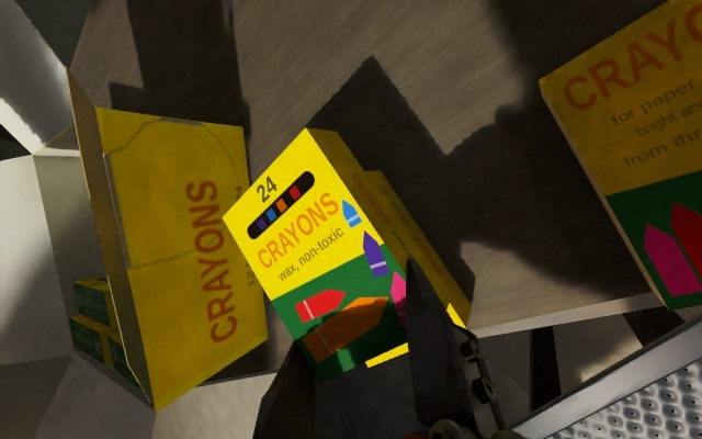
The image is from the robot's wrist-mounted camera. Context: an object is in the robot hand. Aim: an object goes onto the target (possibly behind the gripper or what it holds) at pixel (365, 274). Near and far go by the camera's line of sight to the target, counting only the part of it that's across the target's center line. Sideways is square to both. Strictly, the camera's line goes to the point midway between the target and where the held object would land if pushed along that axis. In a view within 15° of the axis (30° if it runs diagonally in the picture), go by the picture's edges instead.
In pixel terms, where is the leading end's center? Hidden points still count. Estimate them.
[341, 246]
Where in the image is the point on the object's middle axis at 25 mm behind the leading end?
[314, 257]
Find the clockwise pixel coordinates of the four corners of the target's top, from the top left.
[291, 234], [363, 170], [467, 329], [367, 367]
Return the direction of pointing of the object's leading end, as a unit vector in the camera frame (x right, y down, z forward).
[0.45, -0.13, 0.89]
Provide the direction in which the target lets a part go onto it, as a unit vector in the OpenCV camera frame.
[0.53, -0.14, 0.84]
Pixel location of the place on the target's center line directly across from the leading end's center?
[350, 284]
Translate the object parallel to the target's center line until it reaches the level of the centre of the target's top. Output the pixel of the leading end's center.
[357, 239]
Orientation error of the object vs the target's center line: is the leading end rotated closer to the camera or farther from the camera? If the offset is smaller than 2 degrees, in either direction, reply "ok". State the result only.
Farther
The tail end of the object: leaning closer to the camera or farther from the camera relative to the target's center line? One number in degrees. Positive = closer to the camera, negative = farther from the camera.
+5
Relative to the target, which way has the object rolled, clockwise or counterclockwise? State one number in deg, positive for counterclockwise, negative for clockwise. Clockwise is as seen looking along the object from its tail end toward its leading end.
+1
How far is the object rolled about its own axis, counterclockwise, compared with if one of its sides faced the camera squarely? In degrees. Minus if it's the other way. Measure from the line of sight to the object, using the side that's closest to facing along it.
+11
